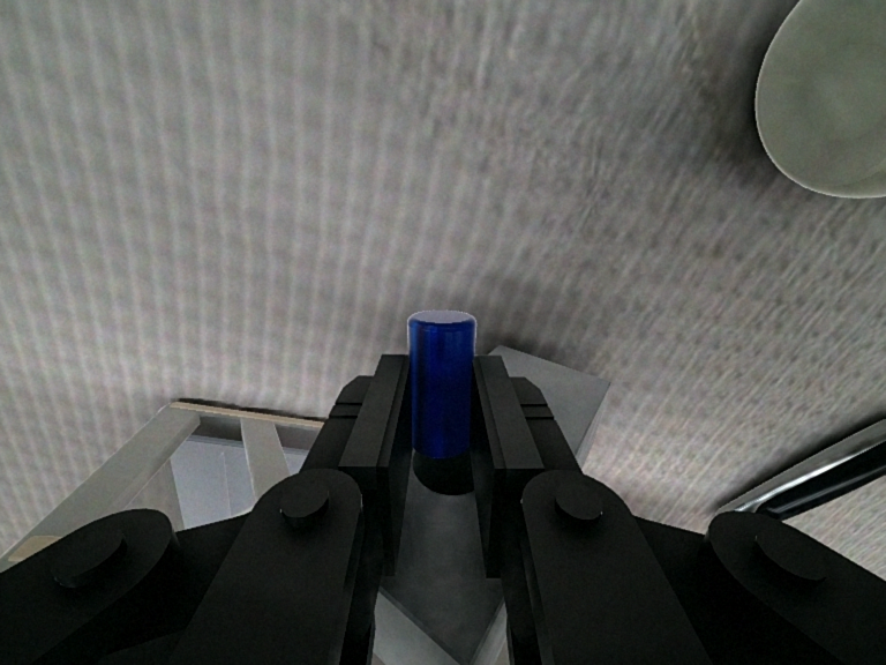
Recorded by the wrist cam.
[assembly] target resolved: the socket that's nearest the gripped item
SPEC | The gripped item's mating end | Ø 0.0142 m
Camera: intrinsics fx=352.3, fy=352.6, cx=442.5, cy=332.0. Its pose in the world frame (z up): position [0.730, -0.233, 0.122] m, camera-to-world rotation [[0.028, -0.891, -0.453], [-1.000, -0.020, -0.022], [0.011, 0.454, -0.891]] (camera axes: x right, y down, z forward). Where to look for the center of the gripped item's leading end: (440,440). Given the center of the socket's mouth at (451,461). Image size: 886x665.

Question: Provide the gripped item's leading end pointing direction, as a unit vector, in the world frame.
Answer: [-0.98, -0.01, 0.20]
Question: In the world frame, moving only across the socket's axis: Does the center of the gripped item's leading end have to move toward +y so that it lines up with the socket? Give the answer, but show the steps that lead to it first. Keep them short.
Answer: Move to the right ≈ 2.9 mm, along [0.00, -1.00, 0.05]
Move further from the camera ≈ 0.4 mm, along [0.00, -0.05, -1.00]
y: 2.9 × -1.0 + 0.4 × -0.05 = -2.9 mm
So: no
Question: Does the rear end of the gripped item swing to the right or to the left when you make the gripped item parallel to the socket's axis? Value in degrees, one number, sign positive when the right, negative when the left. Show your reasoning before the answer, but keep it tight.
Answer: Leading end at (440,440)
30 mm back along its center line: (442,317)
If it were straight, that would be at (444,326)
The difference has a component of 3.1 px to the left
At about 4.85 px/mm, that's 3.1 / 4.85 = 0.6 mm
Its rear end leans asin(0.6 / 30) = 1° that way, so its leading end points to the right
So: 1
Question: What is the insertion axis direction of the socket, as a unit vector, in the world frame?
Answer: [-1.00, 0.00, 0.00]
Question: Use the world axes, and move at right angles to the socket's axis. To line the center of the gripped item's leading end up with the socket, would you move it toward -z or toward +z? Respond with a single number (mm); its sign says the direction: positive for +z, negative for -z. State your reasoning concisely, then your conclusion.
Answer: Move to the right ≈ 2.9 mm, along [0.00, -1.00, 0.05]
Move further from the camera ≈ 0.4 mm, along [0.00, -0.05, -1.00]
z: 2.9 × 0.05 + 0.4 × -1.0 = -0.3 mm
So: -0.3
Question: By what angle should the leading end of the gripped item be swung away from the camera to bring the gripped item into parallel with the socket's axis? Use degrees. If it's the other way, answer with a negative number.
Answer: 11
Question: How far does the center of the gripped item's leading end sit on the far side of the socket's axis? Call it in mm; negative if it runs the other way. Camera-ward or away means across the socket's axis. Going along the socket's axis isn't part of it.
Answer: -0.4
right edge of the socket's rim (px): (490,463)
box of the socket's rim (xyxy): [412, 433, 490, 495]
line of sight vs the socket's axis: 43°
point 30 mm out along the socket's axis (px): (457,357)
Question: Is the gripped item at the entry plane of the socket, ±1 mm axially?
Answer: no
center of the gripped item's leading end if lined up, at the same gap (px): (452,439)
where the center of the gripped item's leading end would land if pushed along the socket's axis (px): (439,462)
